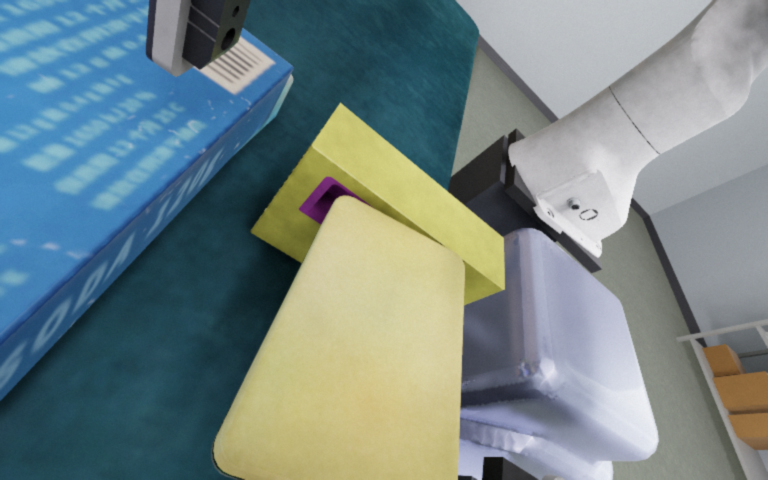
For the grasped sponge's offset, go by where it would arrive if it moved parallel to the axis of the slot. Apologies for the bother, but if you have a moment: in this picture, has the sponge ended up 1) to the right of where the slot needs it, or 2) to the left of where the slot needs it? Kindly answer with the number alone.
1
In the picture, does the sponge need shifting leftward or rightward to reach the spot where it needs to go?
It needs shifting leftward.
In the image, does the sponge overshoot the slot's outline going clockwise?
No.
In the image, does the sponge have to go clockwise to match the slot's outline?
Yes.
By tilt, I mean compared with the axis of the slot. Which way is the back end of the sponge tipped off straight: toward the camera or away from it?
The back end is tipped toward the camera.
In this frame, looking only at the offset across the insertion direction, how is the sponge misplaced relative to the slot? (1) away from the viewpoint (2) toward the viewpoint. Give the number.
2
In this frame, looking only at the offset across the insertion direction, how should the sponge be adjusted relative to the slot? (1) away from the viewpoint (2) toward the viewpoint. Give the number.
1
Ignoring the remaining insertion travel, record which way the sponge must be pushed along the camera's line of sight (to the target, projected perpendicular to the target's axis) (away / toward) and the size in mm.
Away, 6 mm
